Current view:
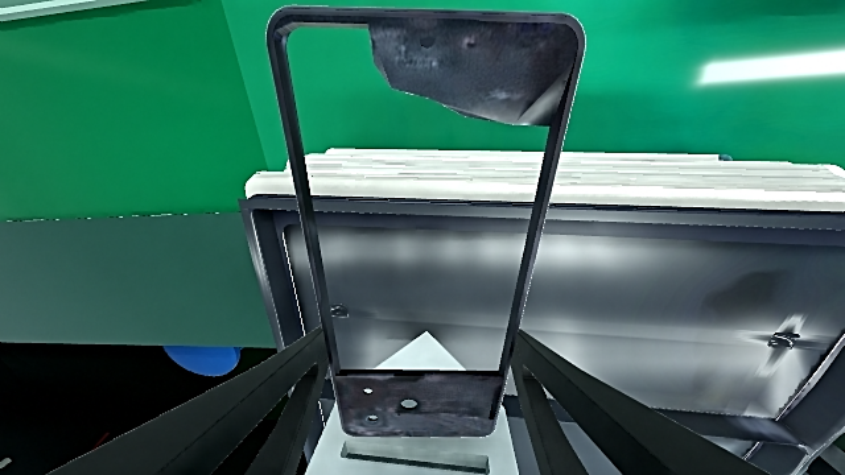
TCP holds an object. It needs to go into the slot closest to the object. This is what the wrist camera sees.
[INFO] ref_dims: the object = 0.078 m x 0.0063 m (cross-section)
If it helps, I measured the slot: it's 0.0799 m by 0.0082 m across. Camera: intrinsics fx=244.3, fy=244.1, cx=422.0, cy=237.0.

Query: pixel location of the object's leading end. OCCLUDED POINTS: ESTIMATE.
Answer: (418, 431)

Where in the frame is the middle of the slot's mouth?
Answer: (413, 456)

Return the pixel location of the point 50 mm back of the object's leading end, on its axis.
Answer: (419, 365)

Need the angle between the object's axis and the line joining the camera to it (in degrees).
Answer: 27 deg

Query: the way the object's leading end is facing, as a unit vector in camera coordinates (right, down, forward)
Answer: [-0.02, 0.91, 0.41]

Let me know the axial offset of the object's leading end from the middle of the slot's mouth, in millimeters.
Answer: 16.8 mm

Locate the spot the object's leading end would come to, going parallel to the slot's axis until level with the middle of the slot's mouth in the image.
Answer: (418, 451)

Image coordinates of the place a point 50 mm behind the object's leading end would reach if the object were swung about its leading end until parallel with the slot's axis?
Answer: (418, 360)

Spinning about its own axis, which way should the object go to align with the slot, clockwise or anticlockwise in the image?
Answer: It should go clockwise.

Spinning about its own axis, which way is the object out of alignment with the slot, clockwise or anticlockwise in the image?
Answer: It's out anticlockwise.

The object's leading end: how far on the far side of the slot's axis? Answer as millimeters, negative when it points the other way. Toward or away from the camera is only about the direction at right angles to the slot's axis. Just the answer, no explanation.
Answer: 2.3

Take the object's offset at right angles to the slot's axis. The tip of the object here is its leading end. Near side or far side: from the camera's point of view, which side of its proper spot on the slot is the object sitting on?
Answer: Far side

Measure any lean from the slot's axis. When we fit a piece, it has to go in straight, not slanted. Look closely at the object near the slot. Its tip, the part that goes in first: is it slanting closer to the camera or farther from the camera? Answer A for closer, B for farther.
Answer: B

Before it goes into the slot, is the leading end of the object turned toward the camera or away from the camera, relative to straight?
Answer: away
